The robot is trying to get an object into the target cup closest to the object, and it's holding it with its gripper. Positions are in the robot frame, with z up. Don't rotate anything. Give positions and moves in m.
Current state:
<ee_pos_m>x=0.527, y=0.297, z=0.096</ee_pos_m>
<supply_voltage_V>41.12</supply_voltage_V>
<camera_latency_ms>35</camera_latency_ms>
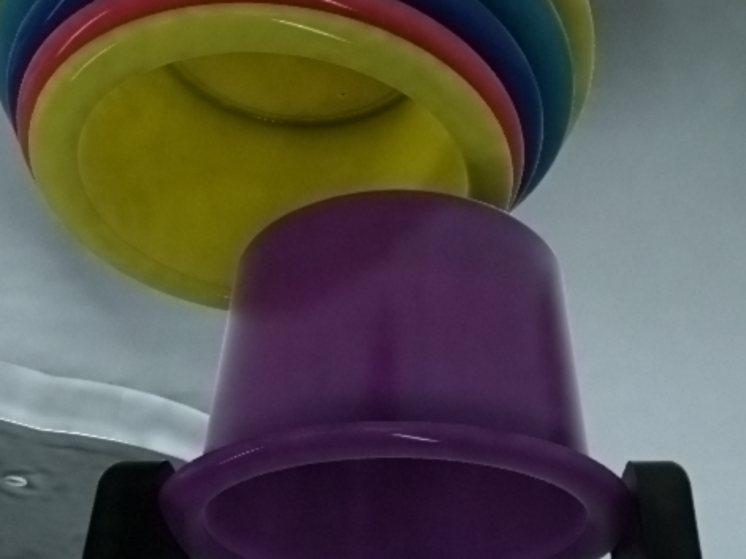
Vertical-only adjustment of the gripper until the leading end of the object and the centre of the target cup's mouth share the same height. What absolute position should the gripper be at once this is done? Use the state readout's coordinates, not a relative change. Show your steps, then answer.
Now at x=0.527, y=0.297, z=0.096
Move by x=0.000, y=0.000, z=-0.003
x: 0.527 + 0.000 = 0.527
y: 0.297 + 0.000 = 0.297
z: 0.096 - 0.003 = 0.093
Answer: x=0.527, y=0.297, z=0.093
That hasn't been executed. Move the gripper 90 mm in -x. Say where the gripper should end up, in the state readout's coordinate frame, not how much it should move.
x=0.437, y=0.297, z=0.096
